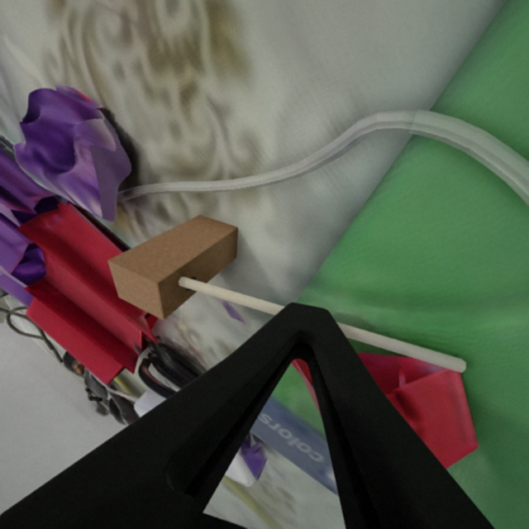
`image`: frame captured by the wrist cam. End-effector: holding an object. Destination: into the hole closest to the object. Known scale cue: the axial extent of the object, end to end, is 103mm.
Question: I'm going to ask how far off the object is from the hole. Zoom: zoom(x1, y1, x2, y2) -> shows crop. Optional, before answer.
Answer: zoom(120, 210, 240, 330)
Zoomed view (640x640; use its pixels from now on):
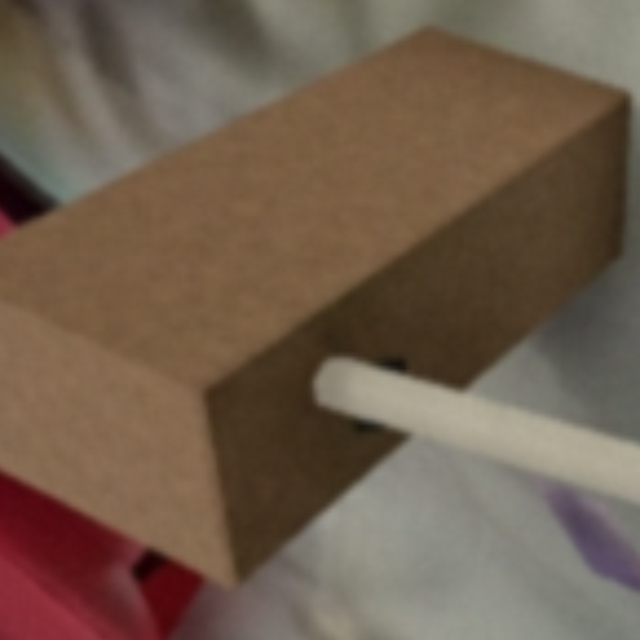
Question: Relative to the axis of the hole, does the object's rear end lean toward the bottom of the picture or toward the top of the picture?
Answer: Up
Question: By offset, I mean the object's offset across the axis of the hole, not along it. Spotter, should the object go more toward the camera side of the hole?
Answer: No
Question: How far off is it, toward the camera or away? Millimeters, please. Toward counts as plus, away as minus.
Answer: +9.2 mm
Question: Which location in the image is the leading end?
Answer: [326, 379]
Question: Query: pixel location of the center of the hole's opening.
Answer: [381, 394]
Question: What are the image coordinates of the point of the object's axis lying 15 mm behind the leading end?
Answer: [496, 430]
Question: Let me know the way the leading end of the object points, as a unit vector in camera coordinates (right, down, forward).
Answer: [-0.94, -0.24, 0.25]
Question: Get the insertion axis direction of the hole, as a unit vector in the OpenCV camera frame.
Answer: [-0.90, -0.33, 0.30]
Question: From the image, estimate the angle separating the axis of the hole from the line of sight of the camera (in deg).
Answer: 59
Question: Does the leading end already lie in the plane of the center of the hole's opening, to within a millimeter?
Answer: Yes
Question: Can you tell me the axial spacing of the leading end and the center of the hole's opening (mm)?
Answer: 0.6
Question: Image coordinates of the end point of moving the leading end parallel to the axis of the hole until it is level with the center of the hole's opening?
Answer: [320, 376]
